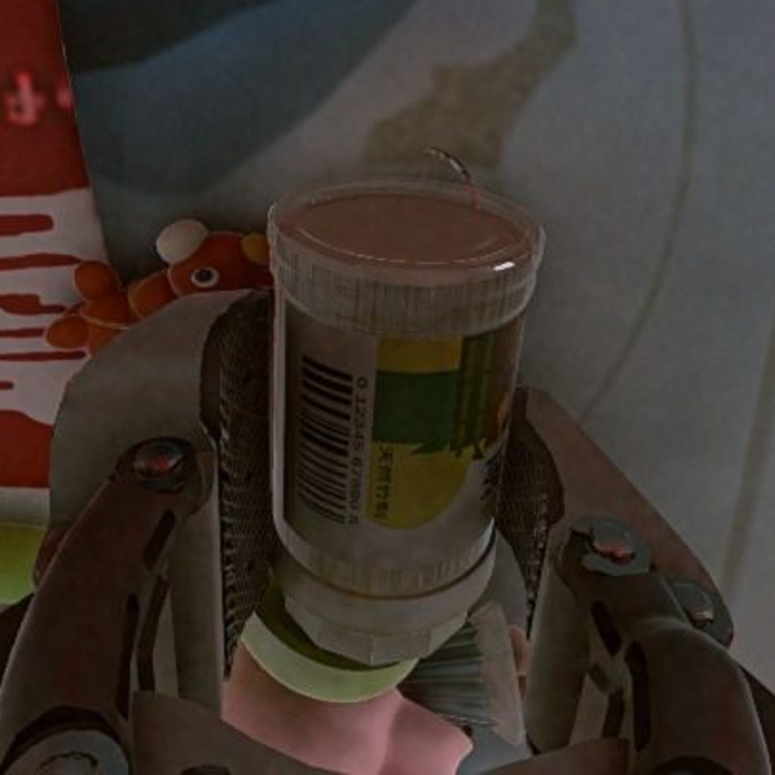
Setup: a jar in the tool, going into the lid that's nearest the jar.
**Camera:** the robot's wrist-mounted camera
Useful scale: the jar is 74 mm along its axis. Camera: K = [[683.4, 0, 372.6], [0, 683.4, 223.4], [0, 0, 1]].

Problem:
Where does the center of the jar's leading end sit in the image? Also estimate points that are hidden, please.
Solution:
(377, 573)
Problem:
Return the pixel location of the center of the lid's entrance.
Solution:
(342, 565)
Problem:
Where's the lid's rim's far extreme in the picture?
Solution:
(370, 502)
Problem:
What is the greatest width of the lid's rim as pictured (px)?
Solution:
192 px
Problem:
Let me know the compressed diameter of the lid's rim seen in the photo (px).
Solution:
153 px
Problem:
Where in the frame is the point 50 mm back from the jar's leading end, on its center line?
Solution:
(395, 348)
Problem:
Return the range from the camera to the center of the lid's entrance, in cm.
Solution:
15.6 cm
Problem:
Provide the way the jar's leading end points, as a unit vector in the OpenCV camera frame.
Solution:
[-0.06, 0.93, 0.35]
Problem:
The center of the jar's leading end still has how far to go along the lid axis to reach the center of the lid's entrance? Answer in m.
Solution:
0.0066 m
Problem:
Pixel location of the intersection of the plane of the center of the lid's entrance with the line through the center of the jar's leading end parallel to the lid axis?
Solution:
(367, 597)
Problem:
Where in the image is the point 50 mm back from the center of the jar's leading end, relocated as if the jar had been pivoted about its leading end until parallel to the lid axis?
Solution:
(464, 364)
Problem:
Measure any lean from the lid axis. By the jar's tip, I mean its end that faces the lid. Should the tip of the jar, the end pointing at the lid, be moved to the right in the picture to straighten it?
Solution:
No
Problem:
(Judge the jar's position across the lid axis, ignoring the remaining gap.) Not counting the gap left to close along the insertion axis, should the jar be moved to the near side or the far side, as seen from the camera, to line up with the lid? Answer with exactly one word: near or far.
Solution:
far
